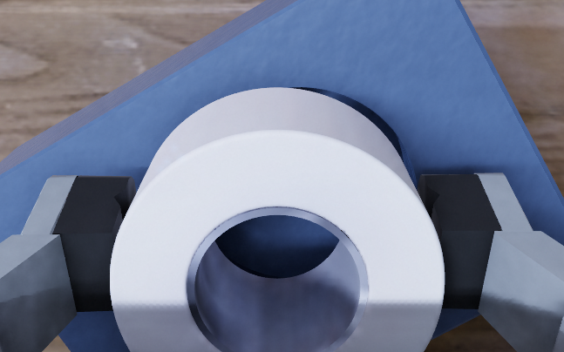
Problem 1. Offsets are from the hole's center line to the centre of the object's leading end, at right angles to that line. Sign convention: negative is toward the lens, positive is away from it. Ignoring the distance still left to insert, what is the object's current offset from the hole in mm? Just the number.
-5.9

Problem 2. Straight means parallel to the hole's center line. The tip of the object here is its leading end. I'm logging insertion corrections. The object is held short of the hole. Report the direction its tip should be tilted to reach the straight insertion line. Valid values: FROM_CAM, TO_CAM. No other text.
FROM_CAM

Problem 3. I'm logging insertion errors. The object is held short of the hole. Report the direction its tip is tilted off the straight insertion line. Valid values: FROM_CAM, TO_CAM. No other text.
TO_CAM

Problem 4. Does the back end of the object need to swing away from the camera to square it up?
No

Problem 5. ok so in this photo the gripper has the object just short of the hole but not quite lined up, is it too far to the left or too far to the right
too far to the left

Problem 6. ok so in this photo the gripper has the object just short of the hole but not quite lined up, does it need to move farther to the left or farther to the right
farther to the right

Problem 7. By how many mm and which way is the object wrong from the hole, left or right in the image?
4.6 mm left
